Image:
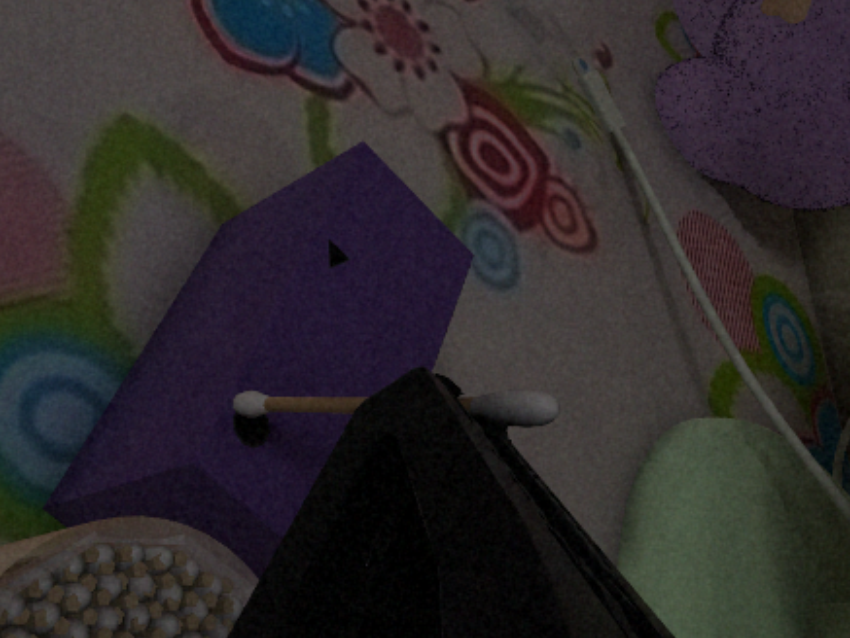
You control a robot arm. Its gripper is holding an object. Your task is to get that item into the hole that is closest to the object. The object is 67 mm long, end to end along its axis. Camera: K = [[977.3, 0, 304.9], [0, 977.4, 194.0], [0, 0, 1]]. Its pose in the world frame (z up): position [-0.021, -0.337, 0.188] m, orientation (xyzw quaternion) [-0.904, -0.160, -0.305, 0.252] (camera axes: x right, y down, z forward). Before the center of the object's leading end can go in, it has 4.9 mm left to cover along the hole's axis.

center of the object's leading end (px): [237, 403]
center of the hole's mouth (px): [251, 425]
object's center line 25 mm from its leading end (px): [327, 405]
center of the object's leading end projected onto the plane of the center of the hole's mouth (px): [220, 410]
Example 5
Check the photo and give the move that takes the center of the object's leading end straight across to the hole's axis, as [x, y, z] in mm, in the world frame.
[6.6, -0.3, 0.0]
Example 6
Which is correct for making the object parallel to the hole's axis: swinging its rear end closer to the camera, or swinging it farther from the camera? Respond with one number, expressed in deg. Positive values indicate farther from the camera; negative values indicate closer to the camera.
9.3
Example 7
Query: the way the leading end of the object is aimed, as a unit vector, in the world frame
[0.03, 0.24, -0.97]
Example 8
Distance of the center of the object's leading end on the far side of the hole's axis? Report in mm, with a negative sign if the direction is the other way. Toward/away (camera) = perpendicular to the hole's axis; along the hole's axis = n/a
-5.2
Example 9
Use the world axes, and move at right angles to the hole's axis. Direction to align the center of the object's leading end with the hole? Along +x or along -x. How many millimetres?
6.6 mm +x
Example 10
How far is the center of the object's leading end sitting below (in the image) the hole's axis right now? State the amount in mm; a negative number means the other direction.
-4.0
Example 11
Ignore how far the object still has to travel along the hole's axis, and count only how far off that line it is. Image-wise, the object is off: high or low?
High
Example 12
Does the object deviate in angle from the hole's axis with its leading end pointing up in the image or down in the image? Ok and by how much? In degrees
10.4° up
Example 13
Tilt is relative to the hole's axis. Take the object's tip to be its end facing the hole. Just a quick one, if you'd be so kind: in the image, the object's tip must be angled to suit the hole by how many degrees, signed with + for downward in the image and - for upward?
+10.4°
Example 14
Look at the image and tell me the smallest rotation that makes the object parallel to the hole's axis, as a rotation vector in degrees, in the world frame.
[-14, 2, 0]
